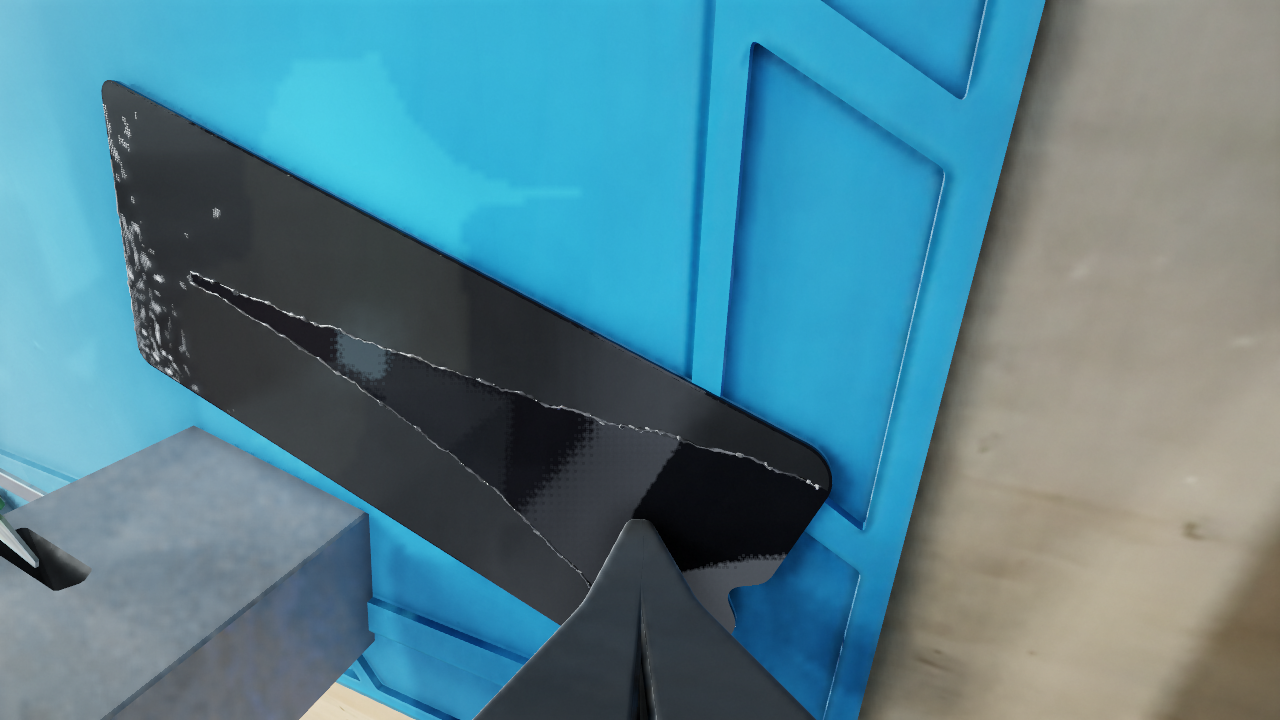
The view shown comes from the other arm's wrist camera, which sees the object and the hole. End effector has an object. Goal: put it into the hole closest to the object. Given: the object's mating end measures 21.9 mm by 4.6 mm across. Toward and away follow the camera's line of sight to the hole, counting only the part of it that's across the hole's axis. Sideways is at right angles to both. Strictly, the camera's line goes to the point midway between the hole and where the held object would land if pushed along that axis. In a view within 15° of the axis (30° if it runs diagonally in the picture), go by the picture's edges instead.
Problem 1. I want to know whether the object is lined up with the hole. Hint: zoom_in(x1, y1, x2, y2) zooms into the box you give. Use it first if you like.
zoom_in(0, 490, 170, 660)
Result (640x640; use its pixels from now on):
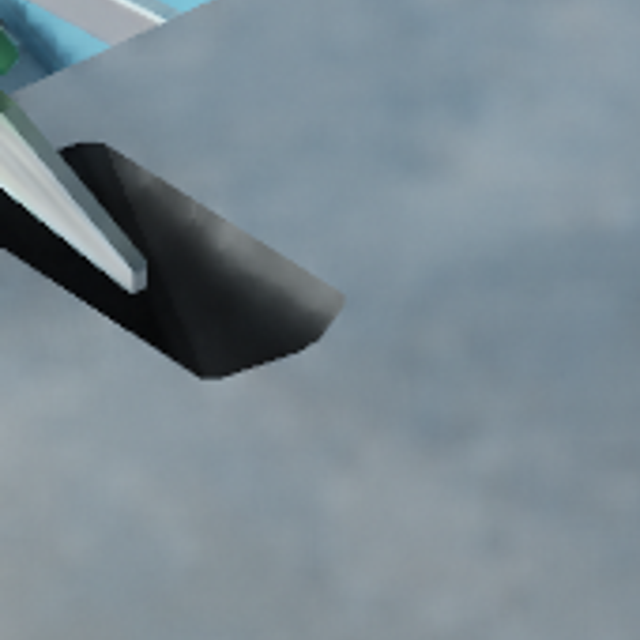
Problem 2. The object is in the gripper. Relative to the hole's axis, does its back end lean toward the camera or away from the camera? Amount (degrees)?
2° toward
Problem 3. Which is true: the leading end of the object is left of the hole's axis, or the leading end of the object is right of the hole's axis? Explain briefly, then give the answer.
Leading end at (71, 236), hole at (154, 258)
Gap along the axis ≈ 4.2 mm
Pushed straight in, it lands at (96, 291)
Its miss has a component of 66.7 px left
Scale that way ≈ 27.38 px/mm
Offset = 66.7 / 27.38 = 2.4 mm
Answer: left
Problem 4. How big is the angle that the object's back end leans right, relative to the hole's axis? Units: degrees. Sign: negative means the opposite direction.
-9
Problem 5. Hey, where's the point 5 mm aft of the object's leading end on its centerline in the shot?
(20, 179)
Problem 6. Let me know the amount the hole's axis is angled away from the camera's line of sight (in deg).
49
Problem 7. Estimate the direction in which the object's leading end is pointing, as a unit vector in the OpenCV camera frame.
[-0.11, 0.79, 0.60]
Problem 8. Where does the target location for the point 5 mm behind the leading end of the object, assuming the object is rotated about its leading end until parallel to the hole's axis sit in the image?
(40, 168)
